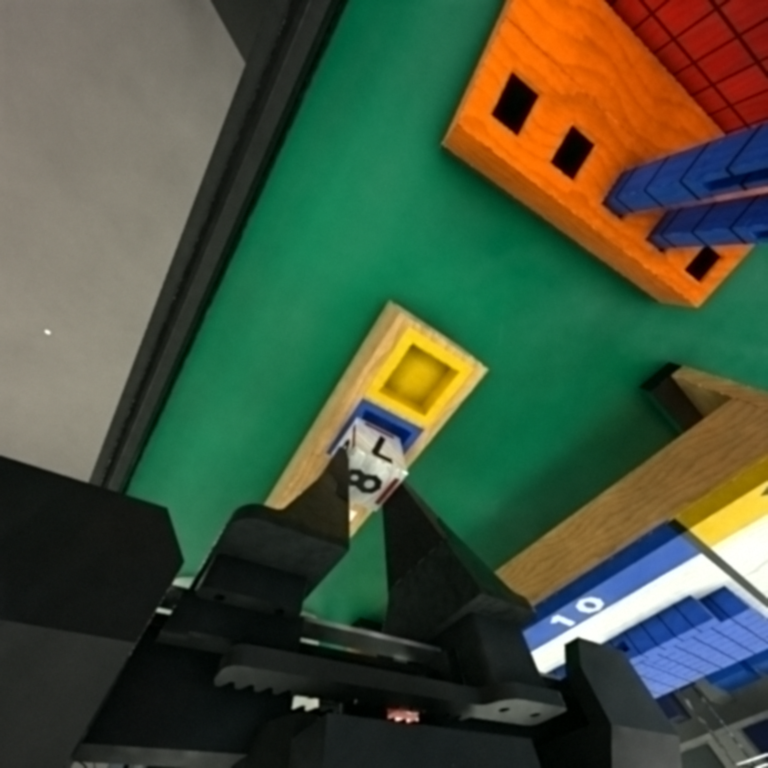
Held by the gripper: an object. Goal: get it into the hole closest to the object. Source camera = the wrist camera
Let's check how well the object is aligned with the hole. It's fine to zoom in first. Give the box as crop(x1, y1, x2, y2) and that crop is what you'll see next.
crop(260, 370, 440, 550)
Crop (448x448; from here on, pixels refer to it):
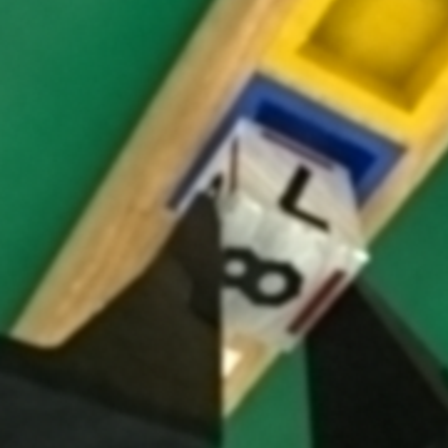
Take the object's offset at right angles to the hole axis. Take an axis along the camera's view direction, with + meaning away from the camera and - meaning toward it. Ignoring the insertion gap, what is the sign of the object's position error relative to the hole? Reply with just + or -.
+
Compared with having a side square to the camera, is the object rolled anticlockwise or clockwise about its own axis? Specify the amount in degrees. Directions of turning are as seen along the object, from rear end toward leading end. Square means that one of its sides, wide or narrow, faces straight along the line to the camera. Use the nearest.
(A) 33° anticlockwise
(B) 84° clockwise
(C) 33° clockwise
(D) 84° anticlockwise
C
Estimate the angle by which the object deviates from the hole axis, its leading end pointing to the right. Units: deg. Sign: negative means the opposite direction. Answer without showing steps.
1
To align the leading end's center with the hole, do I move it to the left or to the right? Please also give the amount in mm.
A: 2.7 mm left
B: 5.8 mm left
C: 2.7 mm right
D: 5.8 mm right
D
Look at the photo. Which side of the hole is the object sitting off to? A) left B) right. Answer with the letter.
A
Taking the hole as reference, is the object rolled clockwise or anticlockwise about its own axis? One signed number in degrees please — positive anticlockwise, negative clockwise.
-1
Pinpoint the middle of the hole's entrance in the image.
x=286, y=177
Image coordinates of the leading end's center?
x=263, y=188
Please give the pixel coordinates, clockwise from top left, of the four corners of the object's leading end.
x=242, y=116, x=348, y=170, x=282, y=254, x=178, y=207
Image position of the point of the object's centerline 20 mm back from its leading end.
x=265, y=246
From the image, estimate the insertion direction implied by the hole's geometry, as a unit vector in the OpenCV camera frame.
[-0.09, -0.42, 0.90]
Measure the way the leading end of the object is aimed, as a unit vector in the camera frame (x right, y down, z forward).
[-0.08, -0.40, 0.91]
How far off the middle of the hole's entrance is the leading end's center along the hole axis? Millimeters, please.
1.0 mm
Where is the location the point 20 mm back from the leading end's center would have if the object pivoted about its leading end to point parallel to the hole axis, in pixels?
x=266, y=247
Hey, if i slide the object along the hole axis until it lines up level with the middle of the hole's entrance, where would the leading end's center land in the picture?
x=263, y=186
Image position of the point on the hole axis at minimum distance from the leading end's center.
x=286, y=180
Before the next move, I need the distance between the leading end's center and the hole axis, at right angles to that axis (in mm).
6.1
